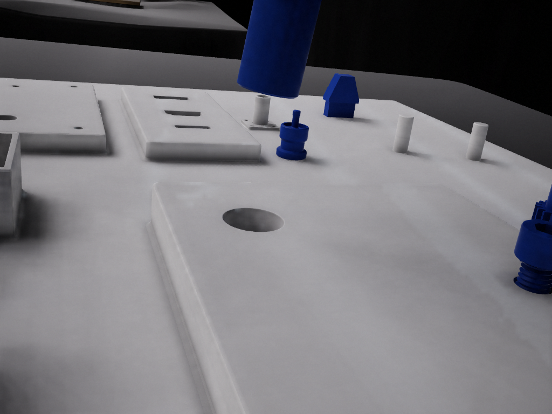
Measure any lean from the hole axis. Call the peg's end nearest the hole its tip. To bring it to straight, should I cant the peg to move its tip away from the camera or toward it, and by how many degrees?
Tip away from the camera, 2°
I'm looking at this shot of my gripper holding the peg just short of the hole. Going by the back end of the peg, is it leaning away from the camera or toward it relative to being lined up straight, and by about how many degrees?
Away from the camera, 2°
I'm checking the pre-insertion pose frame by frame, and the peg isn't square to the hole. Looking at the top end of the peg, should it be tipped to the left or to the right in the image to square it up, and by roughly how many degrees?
To the left, about 6°
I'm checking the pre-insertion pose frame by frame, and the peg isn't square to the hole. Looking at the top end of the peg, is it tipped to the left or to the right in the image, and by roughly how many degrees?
To the right, about 6°
